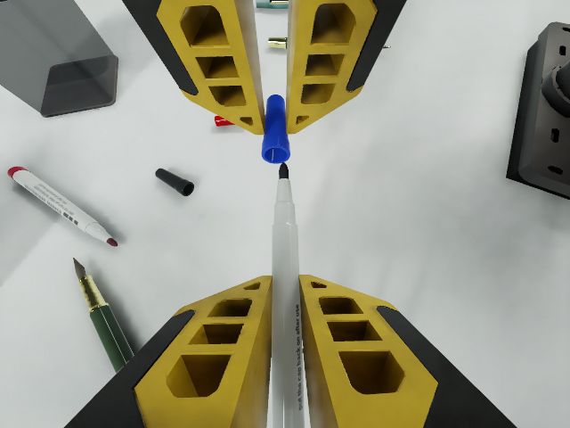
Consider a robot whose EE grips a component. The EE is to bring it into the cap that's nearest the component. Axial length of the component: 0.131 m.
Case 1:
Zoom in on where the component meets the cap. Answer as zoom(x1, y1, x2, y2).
zoom(230, 130, 330, 230)
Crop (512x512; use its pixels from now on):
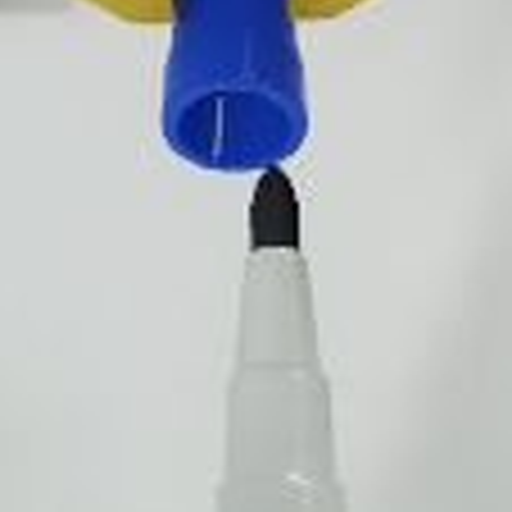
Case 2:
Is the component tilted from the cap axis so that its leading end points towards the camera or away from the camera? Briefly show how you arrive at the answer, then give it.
If it were straight, the component would be seen about 54° from end-on
It's seen about 66° from end-on
Its tail end leans 66 - 54 = 12° away from the camera, so its leading end points towards the camera
=> Towards
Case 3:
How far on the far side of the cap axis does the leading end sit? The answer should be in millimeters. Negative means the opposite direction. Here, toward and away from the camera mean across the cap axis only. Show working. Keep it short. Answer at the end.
Leading end at (273, 166), cap at (234, 130)
Gap along the axis ≈ 5.2 mm
Pushed straight in, it lands at (273, 118)
Its miss has a component of 11.3 px towards the camera
Scale that way ≈ 6.88 px/mm
Offset = 11.3 / 6.88 = 1.6 mm
=> -1.6
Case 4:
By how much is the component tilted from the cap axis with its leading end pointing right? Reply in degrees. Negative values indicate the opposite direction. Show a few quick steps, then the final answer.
Leading end at (273, 166)
20 mm back along its center line: (277, 383)
If it were straight, that would be at (277, 367)
The difference has a component of 0.9 px right
At about 11.72 px/mm, that's 0.9 / 11.72 = 0.1 mm
Its tail end leans asin(0.1 / 20) = 0° that way
=> 0
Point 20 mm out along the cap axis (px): (235, 321)
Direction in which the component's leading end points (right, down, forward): [-0.02, -0.98, 0.19]
